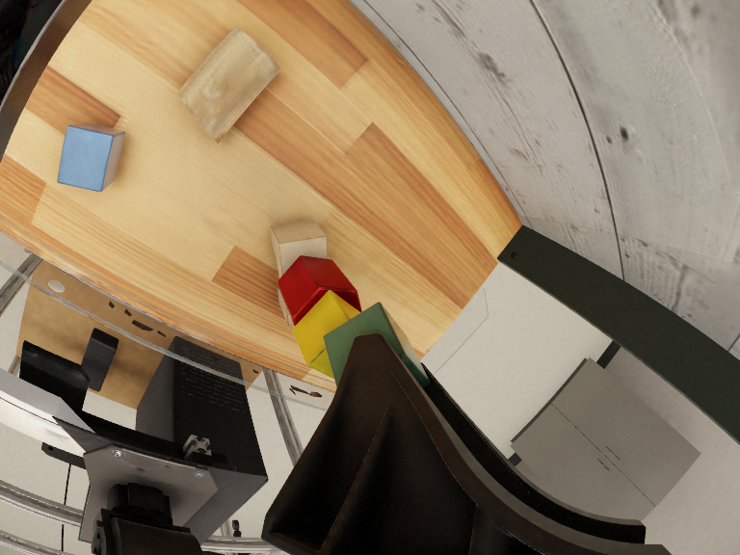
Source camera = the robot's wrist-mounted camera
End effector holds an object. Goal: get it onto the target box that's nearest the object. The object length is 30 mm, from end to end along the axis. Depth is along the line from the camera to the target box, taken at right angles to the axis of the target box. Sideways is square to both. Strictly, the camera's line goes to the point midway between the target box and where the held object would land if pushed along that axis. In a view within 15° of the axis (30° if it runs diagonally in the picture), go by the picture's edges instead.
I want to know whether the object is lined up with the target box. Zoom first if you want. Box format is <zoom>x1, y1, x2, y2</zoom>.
<zoom>220, 190, 450, 420</zoom>
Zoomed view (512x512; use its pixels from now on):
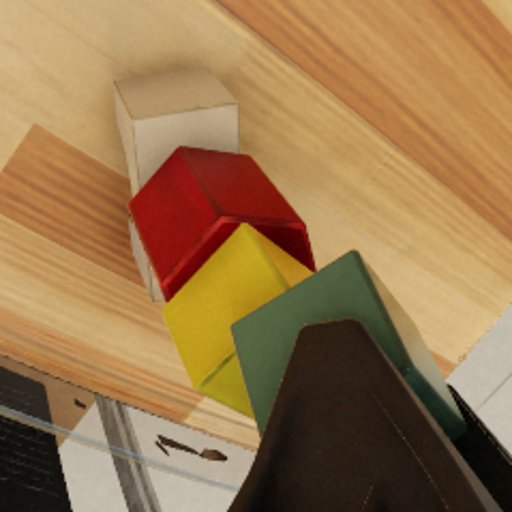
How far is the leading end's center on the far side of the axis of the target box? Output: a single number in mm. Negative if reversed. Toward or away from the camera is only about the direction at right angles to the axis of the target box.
-10.1
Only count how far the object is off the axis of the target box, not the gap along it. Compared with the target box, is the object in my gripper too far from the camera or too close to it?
It's too close to the camera.
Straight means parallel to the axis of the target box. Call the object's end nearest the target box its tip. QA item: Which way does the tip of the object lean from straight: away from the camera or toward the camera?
The tip leans 4° toward the camera.
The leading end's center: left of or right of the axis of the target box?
Right
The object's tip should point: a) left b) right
a
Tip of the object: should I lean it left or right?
Left.
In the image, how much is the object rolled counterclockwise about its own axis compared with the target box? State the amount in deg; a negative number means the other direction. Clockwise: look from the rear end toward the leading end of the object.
-9
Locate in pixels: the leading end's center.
x=325, y=324
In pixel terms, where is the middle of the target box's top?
x=287, y=370
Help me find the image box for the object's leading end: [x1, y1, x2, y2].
[226, 244, 415, 390]
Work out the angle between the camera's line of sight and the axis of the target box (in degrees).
47°
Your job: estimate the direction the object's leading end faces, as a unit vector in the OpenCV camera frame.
[-0.29, -0.58, 0.76]
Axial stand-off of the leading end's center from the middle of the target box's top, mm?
4.5 mm
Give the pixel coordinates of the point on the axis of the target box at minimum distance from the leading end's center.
x=295, y=383
